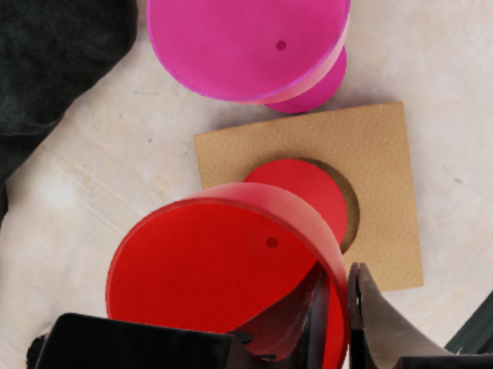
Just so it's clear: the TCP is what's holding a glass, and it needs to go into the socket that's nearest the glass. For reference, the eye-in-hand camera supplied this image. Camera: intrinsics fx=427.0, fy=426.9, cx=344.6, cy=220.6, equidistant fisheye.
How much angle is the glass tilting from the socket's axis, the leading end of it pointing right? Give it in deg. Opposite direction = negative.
1
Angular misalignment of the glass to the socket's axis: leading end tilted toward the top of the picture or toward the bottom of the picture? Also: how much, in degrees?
0°
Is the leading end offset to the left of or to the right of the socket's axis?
left
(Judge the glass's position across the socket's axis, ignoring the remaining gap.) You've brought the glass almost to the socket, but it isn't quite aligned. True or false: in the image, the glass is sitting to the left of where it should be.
True
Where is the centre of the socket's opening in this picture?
(301, 215)
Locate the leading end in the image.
(288, 217)
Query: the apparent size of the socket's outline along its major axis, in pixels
115 px
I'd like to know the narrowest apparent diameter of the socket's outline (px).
112 px
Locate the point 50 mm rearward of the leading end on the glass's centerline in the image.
(276, 235)
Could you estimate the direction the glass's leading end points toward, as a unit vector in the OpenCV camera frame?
[0.01, -0.22, 0.98]
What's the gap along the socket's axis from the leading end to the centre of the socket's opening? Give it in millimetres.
Unclear when looking along the axis: about 2 to 33 mm. A look from the side would help.
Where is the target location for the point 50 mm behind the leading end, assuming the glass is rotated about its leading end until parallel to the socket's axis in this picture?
(277, 235)
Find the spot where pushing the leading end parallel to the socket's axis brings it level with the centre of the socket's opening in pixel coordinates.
(290, 214)
